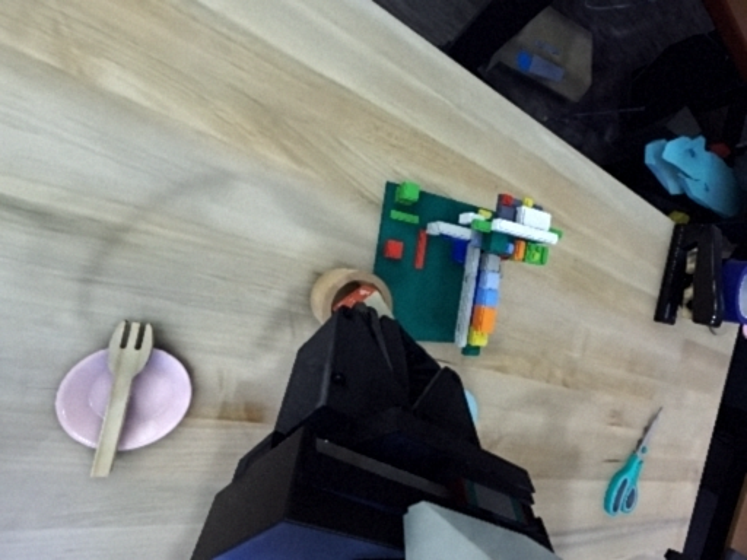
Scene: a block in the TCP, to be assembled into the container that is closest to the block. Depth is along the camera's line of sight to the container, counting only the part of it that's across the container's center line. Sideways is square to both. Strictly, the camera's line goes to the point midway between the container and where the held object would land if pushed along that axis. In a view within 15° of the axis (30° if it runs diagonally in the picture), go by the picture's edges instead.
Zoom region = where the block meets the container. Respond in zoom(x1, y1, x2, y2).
zoom(260, 230, 410, 380)
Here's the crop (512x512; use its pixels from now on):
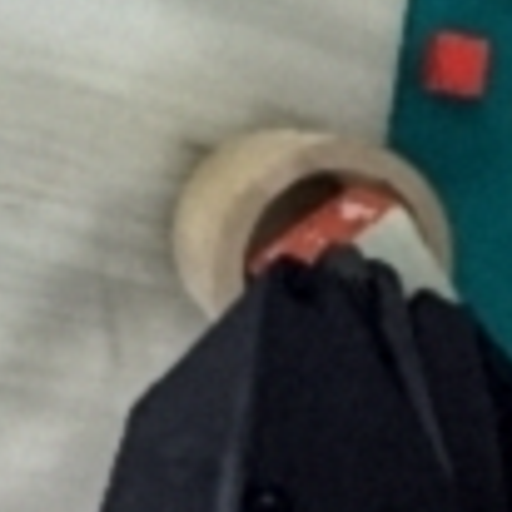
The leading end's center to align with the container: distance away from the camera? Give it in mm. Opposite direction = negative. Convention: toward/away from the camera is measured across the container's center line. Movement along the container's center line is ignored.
0
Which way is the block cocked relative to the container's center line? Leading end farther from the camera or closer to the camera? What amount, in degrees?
0°
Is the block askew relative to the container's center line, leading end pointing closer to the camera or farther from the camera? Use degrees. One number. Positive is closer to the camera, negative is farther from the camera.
0
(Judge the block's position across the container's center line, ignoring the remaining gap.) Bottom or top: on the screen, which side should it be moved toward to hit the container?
top
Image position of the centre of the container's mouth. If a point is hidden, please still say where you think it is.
(339, 266)
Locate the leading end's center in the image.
(334, 278)
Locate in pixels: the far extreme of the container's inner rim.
(415, 309)
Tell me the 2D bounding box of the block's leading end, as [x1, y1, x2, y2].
[245, 187, 416, 368]
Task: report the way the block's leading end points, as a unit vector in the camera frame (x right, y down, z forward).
[-0.37, -0.08, 0.93]
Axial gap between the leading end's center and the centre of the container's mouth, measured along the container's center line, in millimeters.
Unclear at this size: roughly 0 to 19 mm. A closer look would settle it.
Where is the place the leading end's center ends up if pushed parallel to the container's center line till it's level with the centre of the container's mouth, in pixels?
(332, 276)
